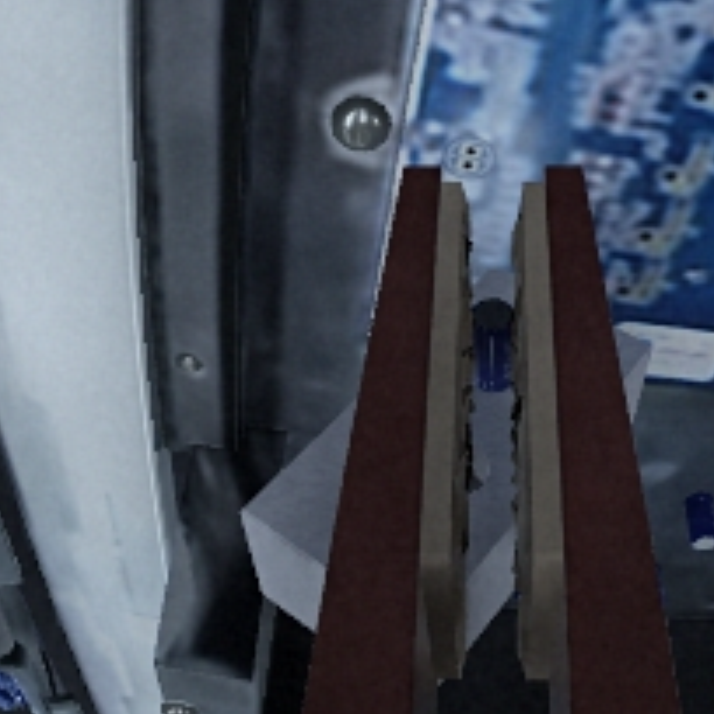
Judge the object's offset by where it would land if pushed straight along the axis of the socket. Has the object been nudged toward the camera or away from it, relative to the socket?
Toward it
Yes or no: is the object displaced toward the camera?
Yes
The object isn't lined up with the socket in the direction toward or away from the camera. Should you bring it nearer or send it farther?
Farther
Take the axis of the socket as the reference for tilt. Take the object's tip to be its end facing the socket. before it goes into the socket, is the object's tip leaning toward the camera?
no
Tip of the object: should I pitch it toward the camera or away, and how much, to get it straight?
Toward, 4.9°
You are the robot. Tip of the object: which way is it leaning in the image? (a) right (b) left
a
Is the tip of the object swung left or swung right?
It's swung right.
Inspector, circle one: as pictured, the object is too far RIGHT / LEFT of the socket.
Right
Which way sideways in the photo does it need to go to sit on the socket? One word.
left
